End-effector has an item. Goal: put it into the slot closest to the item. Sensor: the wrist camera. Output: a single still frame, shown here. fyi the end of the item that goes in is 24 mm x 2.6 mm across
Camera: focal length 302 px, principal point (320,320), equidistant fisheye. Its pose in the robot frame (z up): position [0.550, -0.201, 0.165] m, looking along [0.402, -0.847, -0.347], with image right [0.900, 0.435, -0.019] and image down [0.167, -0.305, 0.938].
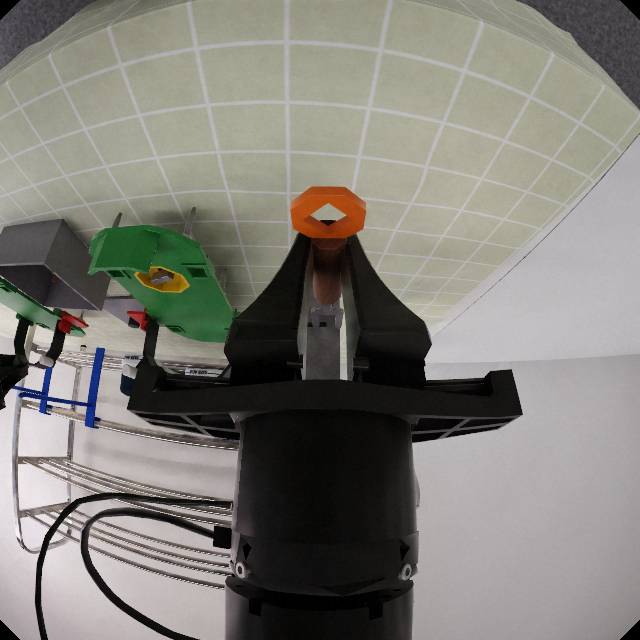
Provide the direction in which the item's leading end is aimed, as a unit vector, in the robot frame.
[0.45, -0.89, -0.01]
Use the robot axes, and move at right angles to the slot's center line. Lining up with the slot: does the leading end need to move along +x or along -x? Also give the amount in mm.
-x, 12.0 mm
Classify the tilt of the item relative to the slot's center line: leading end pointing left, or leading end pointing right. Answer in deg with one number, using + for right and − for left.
-1
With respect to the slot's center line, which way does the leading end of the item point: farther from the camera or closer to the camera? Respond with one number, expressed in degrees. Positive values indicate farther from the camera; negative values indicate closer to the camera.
1
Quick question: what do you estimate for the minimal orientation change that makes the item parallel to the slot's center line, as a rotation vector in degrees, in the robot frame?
[-1, 0, 1]
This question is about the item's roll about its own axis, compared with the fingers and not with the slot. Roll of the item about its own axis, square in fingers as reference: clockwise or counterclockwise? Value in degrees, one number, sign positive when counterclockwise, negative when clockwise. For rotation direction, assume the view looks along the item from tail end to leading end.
0
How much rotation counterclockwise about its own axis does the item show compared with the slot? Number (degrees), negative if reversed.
0
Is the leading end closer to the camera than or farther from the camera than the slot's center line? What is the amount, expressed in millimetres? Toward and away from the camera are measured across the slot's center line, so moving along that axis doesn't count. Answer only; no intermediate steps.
closer, 5.5 mm
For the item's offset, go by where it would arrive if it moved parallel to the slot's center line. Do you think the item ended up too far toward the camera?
Yes
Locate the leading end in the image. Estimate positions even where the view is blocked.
(327,328)
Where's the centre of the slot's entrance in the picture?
(311,324)
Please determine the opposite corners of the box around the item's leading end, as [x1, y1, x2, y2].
[314, 326, 340, 329]
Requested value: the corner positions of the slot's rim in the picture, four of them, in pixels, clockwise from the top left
(297,322), (326,322), (326,326), (297,326)
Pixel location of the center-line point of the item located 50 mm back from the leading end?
(327,306)
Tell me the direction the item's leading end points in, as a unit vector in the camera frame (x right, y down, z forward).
[0.02, 0.33, 0.94]
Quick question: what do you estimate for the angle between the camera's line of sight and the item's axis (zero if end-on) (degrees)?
18°
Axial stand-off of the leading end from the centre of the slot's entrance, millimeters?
Unclear from this far: about 0 to 24 mm. A closer look would help.
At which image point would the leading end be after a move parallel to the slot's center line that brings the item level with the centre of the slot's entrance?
(327,328)
